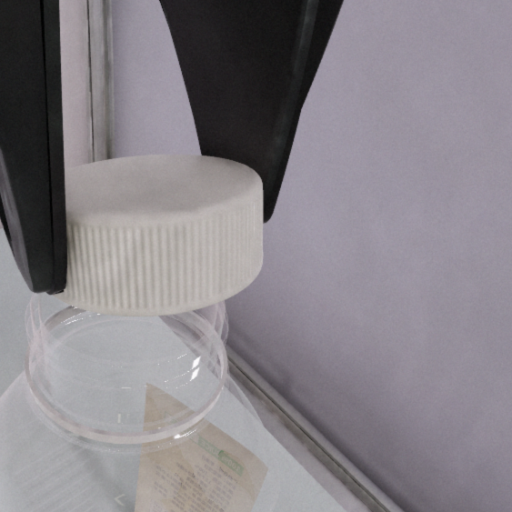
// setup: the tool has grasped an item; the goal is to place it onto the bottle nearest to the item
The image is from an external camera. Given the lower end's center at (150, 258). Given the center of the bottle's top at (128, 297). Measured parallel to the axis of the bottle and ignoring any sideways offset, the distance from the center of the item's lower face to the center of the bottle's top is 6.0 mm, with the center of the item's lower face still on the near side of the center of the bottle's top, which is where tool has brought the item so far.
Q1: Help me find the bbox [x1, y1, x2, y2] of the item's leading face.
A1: [38, 219, 262, 317]
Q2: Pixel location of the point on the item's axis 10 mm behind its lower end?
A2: (146, 208)
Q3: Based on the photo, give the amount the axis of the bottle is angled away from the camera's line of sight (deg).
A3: 53 deg
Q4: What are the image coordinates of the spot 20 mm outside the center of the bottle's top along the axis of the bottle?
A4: (129, 202)
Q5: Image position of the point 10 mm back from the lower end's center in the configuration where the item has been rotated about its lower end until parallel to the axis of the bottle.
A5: (151, 211)
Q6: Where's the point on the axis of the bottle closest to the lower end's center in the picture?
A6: (128, 271)
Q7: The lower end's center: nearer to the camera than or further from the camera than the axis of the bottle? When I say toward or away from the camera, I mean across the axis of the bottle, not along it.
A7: further
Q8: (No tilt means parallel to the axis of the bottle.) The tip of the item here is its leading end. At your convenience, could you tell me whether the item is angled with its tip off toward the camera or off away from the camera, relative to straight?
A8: Toward
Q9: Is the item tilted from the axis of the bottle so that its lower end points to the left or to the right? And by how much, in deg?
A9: right, 5 deg
